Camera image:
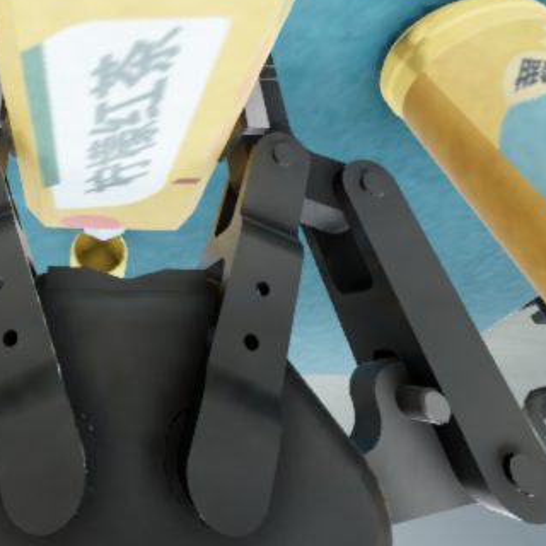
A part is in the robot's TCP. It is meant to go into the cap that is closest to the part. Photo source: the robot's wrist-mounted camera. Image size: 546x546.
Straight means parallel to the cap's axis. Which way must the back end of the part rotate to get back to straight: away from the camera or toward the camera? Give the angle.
Away from the camera, 11°
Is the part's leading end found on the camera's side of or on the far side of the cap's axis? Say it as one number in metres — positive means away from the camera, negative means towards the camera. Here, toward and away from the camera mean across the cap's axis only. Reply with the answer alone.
-0.0033
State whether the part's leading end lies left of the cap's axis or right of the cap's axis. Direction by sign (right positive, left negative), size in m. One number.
0.0007
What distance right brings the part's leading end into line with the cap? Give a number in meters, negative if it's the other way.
-0.0007
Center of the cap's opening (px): (99, 249)
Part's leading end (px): (103, 214)
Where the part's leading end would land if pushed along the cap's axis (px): (100, 255)
